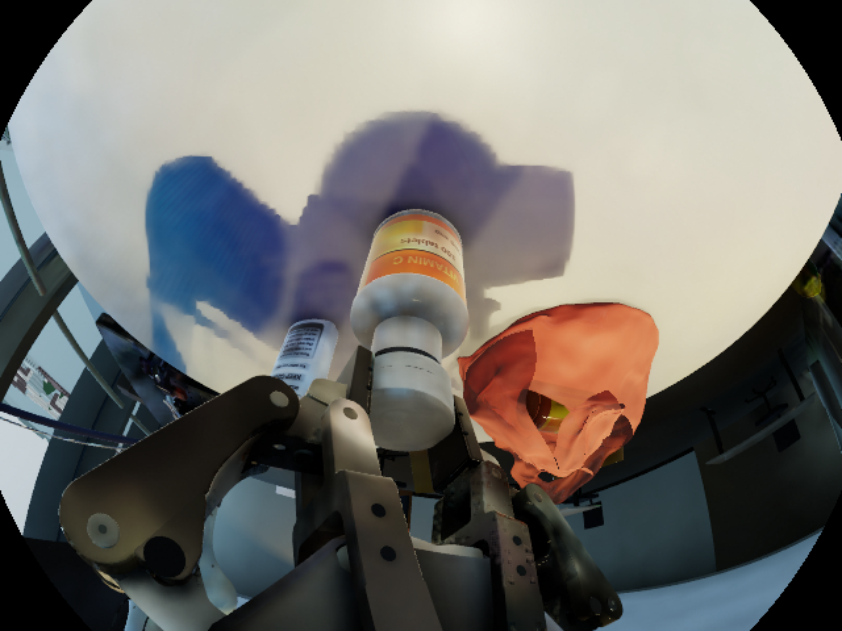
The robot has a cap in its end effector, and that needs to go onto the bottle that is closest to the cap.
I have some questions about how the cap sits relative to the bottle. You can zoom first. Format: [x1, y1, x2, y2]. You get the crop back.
[350, 310, 490, 450]
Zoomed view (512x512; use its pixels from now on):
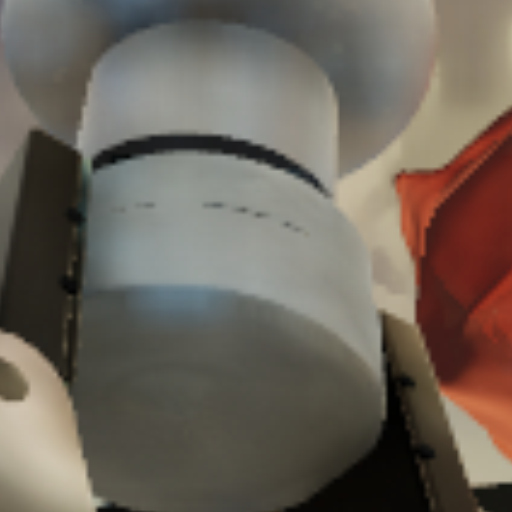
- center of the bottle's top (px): [200, 217]
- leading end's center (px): [200, 283]
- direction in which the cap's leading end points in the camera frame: [0.03, -0.55, 0.84]
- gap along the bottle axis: 9 mm
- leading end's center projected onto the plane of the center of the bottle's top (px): [206, 220]
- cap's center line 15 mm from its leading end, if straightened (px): [189, 403]

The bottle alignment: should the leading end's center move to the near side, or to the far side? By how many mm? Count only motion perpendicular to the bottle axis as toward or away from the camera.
near side, 1 mm

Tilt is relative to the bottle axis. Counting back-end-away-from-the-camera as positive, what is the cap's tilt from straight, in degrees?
-12 degrees

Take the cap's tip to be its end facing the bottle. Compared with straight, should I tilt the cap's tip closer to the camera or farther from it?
Closer to the camera.
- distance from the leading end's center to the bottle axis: 1 mm
